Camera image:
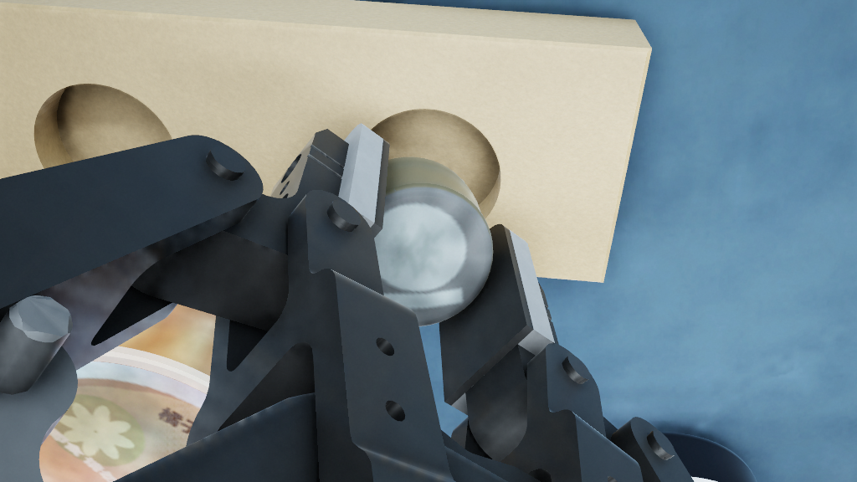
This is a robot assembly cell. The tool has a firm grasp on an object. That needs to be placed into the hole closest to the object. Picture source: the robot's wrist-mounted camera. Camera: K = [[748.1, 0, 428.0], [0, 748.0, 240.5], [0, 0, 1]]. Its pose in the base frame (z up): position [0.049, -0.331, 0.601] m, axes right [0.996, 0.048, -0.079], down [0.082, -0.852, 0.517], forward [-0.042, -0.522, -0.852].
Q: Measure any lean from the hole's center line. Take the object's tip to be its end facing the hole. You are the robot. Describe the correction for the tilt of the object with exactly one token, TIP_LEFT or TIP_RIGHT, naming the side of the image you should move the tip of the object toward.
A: TIP_RIGHT
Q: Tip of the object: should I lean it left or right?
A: Right.
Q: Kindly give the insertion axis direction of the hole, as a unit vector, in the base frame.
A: [0.00, 0.00, -1.00]
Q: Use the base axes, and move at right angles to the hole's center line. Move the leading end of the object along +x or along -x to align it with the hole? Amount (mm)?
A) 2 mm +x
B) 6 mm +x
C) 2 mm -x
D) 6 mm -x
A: A
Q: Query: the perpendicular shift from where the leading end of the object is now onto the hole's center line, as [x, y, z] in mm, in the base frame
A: [2.3, 0.7, 0.0]
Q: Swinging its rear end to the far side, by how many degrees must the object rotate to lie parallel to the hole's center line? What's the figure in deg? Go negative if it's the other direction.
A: 12
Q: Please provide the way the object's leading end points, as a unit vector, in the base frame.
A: [-0.23, -0.18, -0.96]
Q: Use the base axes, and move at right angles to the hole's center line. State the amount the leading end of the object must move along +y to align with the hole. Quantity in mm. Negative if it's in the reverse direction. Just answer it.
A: 1
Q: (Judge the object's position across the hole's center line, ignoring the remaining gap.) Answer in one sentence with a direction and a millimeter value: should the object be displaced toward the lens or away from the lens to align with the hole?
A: It should be displaced 1 mm toward the lens.
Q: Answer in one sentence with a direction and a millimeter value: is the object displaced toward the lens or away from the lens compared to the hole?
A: It is displaced 1 mm away from the lens.
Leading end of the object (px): (406, 227)
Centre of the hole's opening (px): (426, 179)
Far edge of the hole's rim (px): (413, 241)
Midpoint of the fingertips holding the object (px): (414, 230)
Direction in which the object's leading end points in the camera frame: [-0.16, -0.36, 0.92]
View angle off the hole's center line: 27°
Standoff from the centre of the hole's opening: 22 mm
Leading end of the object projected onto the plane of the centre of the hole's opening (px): (416, 181)
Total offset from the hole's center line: 2 mm
